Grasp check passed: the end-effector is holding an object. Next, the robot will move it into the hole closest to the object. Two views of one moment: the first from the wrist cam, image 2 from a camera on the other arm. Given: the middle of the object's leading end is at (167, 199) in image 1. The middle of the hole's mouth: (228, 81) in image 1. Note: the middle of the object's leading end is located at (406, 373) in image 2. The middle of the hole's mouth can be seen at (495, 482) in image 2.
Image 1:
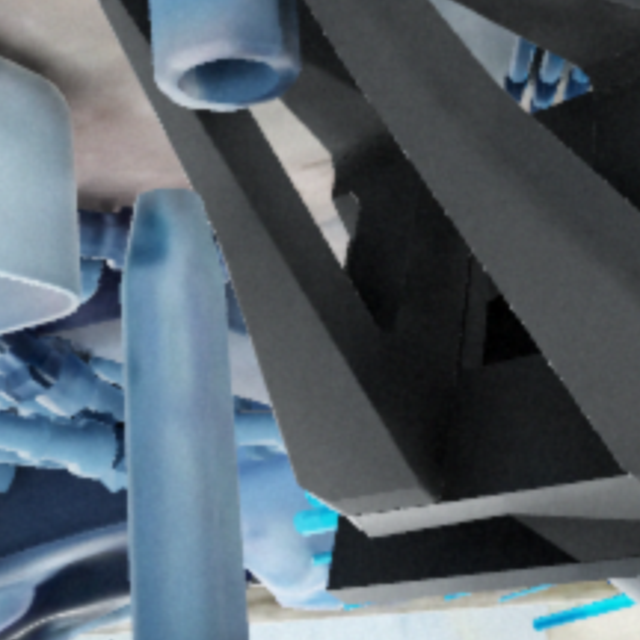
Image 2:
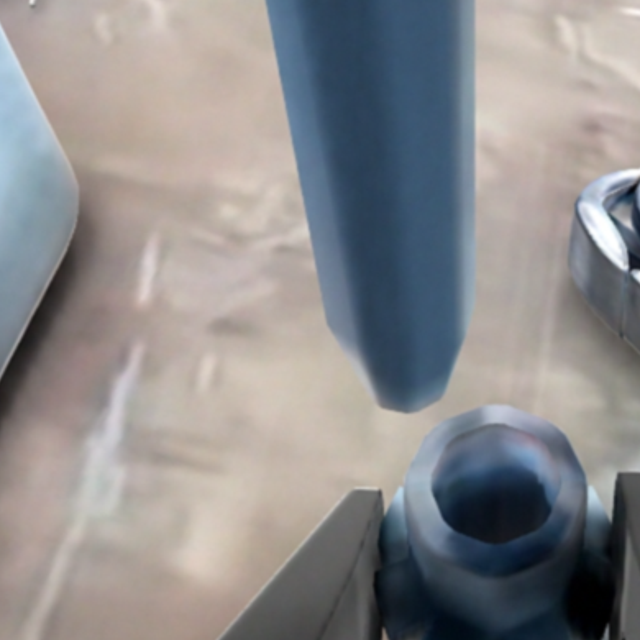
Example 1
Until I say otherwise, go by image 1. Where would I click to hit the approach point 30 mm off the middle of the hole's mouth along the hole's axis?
(250, 363)
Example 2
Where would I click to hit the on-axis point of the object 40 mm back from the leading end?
(189, 603)
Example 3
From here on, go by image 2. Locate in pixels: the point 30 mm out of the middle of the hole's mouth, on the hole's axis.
(497, 267)
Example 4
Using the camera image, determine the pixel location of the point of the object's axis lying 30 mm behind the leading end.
(379, 92)
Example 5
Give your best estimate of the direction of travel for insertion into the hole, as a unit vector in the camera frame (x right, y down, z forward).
[-0.02, 0.63, 0.77]
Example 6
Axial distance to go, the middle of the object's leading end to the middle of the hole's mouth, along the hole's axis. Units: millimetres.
12 mm
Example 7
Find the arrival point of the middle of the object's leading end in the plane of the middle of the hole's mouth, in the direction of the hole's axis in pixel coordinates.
(414, 445)
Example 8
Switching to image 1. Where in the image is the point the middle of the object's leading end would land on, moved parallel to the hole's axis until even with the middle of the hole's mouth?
(161, 96)
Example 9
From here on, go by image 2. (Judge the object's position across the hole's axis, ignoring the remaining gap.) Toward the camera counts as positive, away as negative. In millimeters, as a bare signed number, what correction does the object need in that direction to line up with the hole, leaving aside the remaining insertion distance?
4
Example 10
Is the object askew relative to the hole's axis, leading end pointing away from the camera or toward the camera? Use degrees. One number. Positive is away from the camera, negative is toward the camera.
-1
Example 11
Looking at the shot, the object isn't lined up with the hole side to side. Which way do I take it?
Right
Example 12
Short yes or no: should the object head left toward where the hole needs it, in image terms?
No
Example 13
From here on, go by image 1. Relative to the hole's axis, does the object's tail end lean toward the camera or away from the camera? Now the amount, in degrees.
Toward, 1°
